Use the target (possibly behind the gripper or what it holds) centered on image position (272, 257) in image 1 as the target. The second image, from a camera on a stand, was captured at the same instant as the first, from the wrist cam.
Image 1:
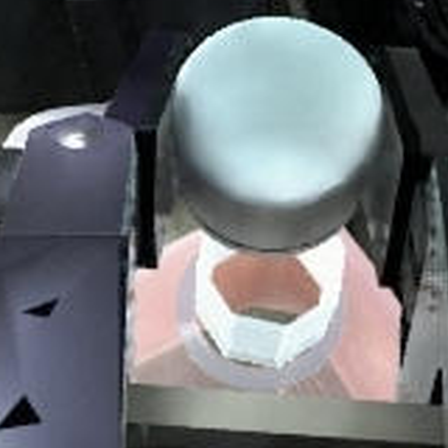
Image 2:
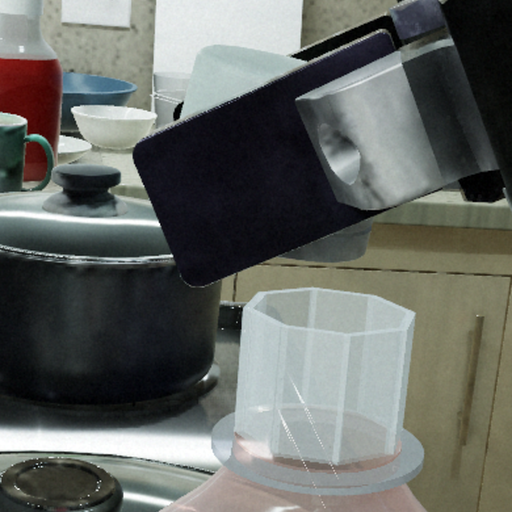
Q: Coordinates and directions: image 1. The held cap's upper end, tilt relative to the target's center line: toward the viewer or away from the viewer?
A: Toward

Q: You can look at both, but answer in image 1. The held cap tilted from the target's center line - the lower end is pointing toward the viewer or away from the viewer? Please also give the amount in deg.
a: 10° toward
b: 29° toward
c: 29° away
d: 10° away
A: d

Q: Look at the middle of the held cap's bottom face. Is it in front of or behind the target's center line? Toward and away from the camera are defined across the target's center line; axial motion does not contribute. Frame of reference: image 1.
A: Behind

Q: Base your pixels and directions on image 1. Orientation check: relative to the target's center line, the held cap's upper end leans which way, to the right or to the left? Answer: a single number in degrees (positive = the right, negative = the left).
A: 0

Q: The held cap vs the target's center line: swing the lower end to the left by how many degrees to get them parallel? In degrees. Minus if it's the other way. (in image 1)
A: 0
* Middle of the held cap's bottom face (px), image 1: (271, 165)
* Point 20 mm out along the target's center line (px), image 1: (283, 203)
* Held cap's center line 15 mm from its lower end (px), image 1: (276, 130)
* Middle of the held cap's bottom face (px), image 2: (261, 226)
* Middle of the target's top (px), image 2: (329, 309)
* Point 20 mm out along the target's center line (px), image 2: (343, 178)
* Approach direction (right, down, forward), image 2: [-0.09, 0.95, 0.31]
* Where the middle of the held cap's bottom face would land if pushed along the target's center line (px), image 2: (254, 304)
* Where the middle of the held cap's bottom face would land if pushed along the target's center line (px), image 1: (266, 199)
